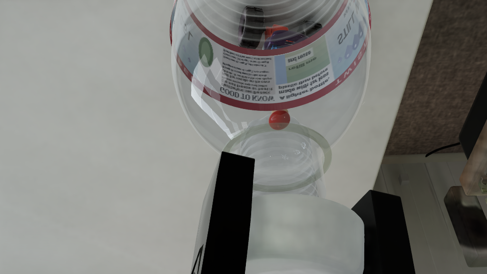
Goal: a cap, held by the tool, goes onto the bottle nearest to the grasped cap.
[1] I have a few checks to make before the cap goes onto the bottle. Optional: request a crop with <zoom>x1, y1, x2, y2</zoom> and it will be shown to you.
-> <zoom>160, 34, 400, 274</zoom>
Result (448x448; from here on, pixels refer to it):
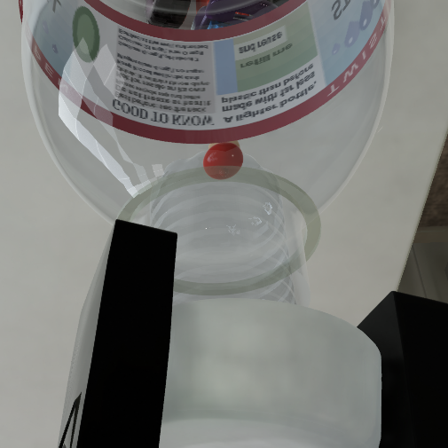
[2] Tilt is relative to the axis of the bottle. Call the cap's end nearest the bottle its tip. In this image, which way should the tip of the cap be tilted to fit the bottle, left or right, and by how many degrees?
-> Left, 8 degrees
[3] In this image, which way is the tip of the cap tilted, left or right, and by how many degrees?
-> Right, 8 degrees
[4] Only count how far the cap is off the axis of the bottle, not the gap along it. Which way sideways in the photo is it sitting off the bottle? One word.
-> right
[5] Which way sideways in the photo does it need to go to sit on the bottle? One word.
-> left
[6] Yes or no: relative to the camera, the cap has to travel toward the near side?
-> No
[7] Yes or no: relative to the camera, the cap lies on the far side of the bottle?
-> No
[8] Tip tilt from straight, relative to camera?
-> 7° toward the camera.
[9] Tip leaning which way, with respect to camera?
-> Toward the camera.
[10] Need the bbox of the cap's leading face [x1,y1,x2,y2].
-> [133, 295, 380, 392]
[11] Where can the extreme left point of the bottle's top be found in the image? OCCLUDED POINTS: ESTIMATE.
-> [131, 309]
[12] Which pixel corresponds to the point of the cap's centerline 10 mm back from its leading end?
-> [248, 436]
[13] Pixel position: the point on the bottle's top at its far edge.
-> [225, 347]
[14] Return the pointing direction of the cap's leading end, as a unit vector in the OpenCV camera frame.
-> [0.13, -0.83, 0.54]
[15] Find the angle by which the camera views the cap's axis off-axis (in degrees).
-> 68°
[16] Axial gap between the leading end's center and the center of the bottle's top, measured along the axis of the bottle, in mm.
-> 8.0 mm
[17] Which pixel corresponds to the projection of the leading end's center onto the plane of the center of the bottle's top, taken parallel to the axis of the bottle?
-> [248, 291]
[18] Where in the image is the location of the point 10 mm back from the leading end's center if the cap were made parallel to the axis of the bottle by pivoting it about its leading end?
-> [261, 432]
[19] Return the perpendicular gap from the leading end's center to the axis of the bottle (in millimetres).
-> 4.2 mm
